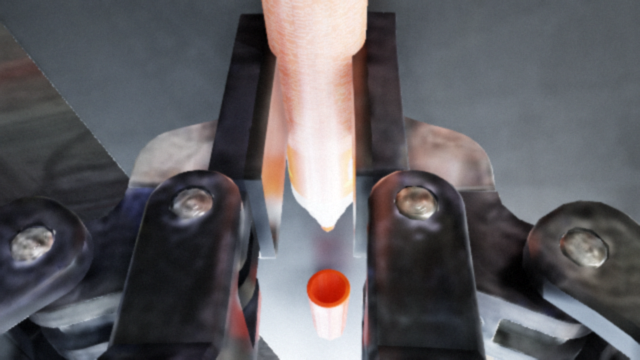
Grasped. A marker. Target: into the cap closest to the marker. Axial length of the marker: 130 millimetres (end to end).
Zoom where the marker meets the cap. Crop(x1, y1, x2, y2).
crop(170, 100, 430, 360)
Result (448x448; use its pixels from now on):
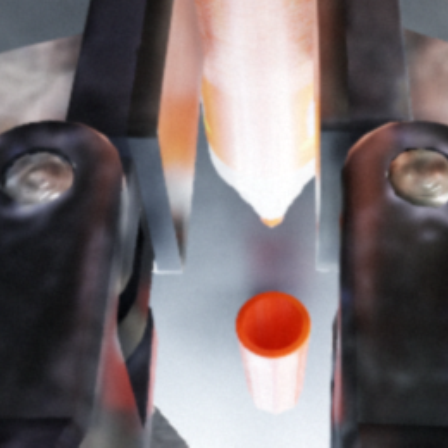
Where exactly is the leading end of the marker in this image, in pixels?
(272, 223)
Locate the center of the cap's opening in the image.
(273, 323)
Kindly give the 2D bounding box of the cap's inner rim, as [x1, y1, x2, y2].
[243, 297, 302, 350]
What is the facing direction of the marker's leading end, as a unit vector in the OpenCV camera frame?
[0.04, 0.50, 0.87]
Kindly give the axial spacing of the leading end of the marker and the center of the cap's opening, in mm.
39.2
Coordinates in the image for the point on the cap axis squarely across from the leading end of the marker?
(268, 199)
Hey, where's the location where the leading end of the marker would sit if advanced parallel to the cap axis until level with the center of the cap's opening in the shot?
(275, 345)
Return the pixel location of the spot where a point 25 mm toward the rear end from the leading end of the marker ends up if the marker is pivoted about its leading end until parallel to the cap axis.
(268, 118)
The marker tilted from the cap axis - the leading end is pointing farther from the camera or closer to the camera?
farther
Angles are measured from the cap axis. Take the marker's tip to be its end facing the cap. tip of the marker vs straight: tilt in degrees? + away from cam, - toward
+10°
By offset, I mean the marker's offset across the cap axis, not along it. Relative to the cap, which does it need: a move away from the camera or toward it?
away
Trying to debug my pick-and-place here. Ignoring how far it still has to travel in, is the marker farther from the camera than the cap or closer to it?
Closer
